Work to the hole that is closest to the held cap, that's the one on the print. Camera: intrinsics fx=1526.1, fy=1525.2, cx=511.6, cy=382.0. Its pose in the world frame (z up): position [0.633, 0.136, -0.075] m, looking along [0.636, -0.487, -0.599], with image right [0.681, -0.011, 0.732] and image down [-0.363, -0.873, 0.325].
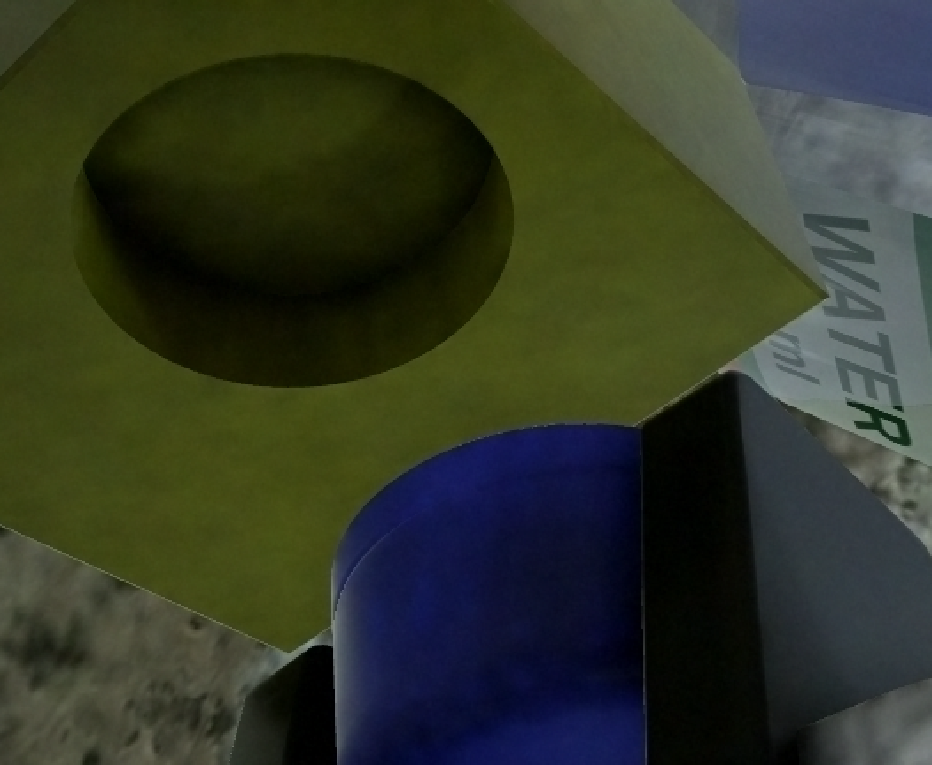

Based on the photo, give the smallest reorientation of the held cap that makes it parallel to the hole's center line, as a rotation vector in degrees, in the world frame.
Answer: [1, 3, 2]

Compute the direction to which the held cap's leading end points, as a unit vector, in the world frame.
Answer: [0.64, 0.28, -0.72]

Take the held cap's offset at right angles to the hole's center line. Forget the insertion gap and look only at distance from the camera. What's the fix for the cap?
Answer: Move it toward the camera.

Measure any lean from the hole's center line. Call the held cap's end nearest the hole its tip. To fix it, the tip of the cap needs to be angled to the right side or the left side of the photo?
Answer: It needs to be angled to the left side.

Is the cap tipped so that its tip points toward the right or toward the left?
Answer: Its tip points toward the right.

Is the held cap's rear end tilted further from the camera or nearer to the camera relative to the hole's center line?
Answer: nearer

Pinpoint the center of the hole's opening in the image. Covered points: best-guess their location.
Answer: (297, 237)

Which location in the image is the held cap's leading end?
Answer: (557, 573)

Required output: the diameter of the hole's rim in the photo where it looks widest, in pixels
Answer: 443 px

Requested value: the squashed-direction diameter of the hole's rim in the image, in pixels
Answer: 333 px

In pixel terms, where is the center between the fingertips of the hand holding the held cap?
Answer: (570, 617)

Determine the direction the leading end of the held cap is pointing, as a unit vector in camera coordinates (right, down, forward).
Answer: [-0.09, -0.71, 0.70]

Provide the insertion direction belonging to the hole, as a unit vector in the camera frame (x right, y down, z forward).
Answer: [-0.14, -0.73, 0.67]

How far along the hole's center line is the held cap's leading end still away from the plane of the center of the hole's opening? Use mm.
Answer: 26.1 mm

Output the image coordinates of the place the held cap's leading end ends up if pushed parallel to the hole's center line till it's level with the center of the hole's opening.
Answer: (505, 308)
